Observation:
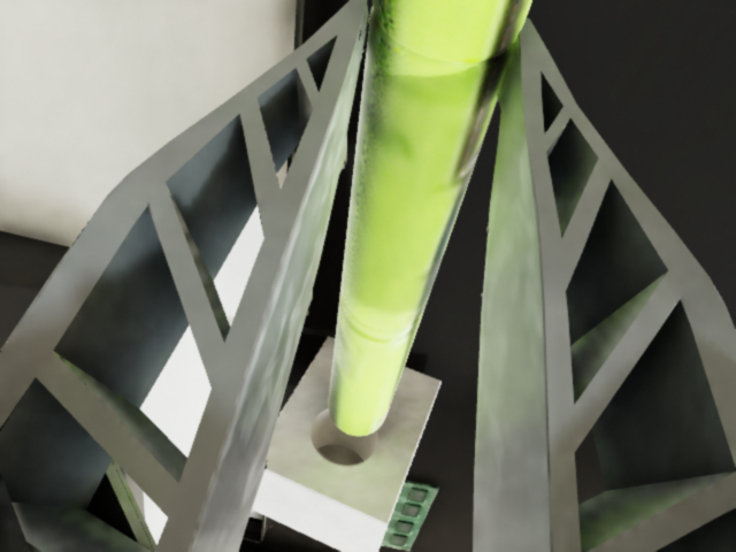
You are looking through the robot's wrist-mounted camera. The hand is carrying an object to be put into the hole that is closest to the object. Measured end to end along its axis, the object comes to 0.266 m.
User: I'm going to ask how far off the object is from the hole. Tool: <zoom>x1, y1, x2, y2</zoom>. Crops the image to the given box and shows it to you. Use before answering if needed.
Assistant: <zoom>190, 180, 490, 480</zoom>
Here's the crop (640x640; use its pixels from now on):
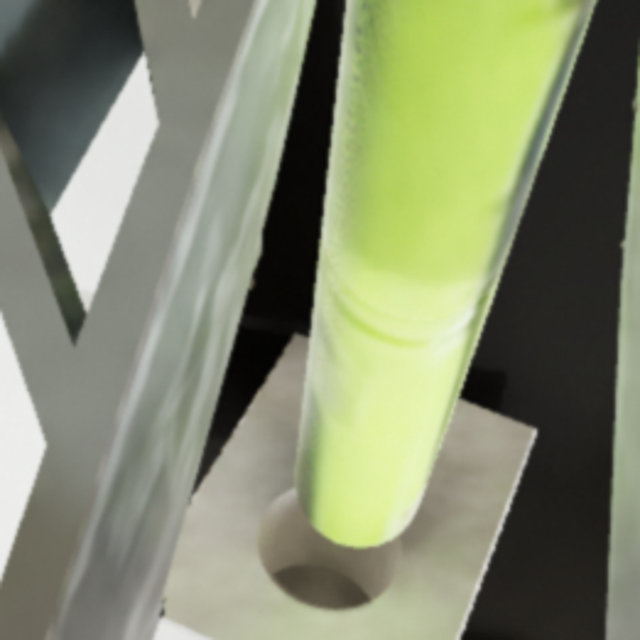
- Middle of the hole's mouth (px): (329, 543)
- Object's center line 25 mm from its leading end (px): (375, 420)
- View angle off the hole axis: 34°
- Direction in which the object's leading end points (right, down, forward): [-0.10, 0.55, 0.83]
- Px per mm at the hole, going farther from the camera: 5.8
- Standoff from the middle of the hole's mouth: 0.006 m
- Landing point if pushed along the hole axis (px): (353, 511)
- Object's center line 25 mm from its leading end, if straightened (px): (384, 378)
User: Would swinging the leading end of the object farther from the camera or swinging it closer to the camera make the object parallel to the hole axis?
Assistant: Closer
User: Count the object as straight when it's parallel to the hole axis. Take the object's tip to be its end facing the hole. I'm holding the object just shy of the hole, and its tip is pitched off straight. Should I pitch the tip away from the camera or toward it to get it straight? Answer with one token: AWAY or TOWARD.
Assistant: TOWARD
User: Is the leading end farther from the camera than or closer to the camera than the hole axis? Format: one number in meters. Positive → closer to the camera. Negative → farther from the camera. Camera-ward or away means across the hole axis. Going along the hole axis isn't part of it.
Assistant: -0.006
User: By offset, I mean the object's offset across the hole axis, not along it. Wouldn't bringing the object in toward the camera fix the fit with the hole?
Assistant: Yes
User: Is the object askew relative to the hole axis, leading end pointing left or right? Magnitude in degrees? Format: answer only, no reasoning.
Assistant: 0°
